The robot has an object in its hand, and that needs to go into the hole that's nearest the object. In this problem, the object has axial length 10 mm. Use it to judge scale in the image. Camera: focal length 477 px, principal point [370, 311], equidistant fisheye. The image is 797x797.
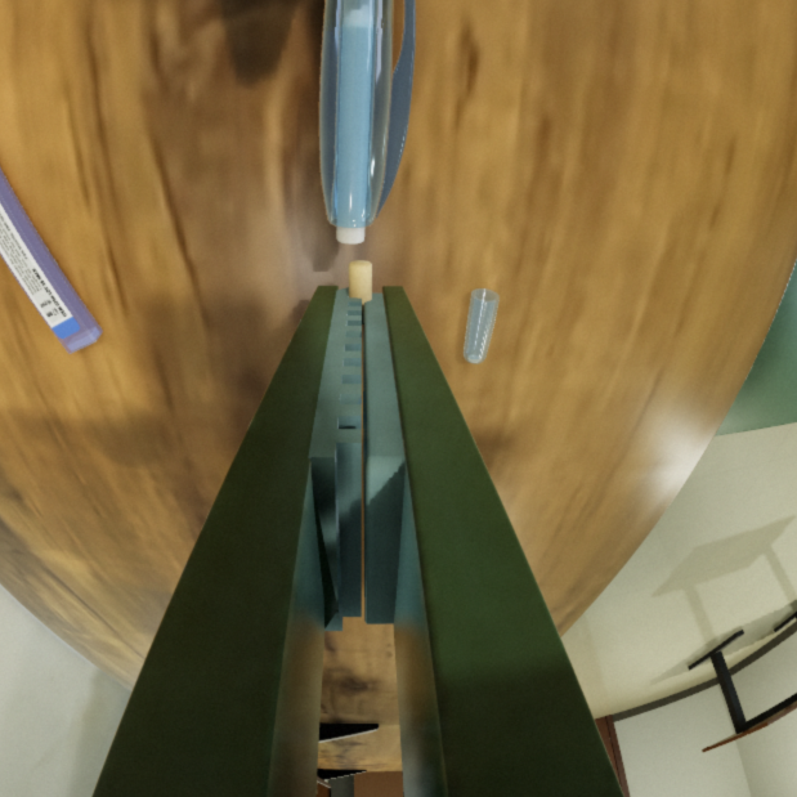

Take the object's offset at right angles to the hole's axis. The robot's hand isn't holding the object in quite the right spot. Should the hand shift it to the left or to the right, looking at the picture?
It should shift it to the left.

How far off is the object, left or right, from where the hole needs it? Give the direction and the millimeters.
1.6 mm right

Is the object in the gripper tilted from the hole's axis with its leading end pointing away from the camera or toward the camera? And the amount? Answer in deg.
away, 6°

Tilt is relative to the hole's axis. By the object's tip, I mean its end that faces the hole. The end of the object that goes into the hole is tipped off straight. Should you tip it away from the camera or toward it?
toward

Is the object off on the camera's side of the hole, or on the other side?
the camera's side

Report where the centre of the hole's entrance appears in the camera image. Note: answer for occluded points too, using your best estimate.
[350, 239]

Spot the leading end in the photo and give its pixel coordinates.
[360, 262]

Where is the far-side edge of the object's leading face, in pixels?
[360, 260]

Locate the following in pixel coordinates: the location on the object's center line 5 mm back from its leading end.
[360, 294]

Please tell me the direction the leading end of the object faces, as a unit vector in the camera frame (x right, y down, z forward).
[0.01, -0.94, -0.34]

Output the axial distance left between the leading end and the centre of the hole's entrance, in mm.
2.9 mm

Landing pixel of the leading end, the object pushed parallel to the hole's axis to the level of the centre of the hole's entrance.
[360, 244]
